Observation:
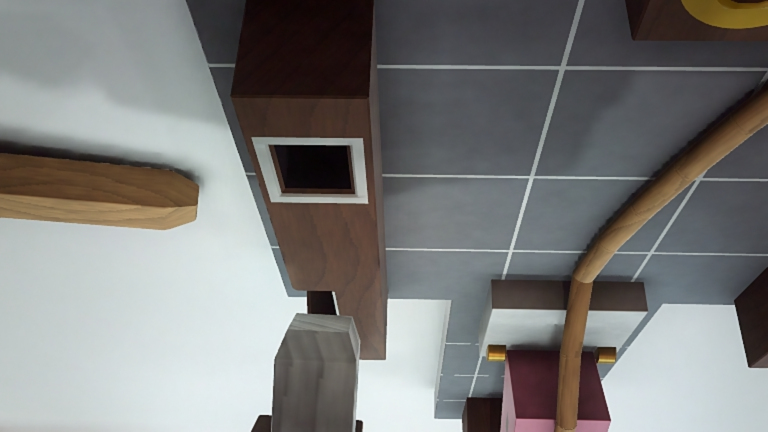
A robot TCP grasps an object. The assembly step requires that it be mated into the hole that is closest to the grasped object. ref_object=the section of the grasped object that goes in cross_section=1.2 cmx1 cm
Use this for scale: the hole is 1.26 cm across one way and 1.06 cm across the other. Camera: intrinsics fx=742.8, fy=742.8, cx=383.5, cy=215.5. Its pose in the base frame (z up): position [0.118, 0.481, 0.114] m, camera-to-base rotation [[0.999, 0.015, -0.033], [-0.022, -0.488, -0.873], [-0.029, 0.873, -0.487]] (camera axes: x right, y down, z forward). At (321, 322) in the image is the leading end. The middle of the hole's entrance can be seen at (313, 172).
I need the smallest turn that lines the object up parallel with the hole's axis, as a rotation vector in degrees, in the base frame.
[-33, 3, 0]
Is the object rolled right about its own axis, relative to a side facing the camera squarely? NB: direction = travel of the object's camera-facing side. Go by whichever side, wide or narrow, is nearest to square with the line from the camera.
No
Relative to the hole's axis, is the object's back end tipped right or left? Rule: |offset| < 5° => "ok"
ok
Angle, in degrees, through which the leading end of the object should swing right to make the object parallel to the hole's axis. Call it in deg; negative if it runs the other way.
+1.7
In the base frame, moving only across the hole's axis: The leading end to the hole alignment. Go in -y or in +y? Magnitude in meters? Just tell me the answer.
0.004 m -y
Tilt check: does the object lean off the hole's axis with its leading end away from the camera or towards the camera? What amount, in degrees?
33.5° towards
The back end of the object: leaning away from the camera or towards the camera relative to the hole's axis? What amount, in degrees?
33.5° away
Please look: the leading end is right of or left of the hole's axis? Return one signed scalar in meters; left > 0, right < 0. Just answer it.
-0.003
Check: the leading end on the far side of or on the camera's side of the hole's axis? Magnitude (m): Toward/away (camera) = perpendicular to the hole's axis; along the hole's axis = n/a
0.005 m to the camera's side
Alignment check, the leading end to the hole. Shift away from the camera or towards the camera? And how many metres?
0.005 m away
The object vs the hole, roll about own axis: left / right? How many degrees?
2.8° right
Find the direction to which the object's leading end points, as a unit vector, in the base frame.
[0.05, 0.55, -0.83]
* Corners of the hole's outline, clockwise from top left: (268, 146), (348, 147), (354, 195), (282, 194)
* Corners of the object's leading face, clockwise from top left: (292, 311), (356, 315), (353, 333), (282, 329)
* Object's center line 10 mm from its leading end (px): (317, 398)
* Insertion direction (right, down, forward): [0.03, -0.87, 0.49]
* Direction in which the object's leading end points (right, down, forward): [0.06, -1.00, -0.08]
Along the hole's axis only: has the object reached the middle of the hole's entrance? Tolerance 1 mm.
No
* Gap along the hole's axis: 0.025 m
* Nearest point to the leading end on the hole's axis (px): (299, 333)
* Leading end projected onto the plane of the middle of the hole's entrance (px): (333, 156)
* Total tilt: 33.6°
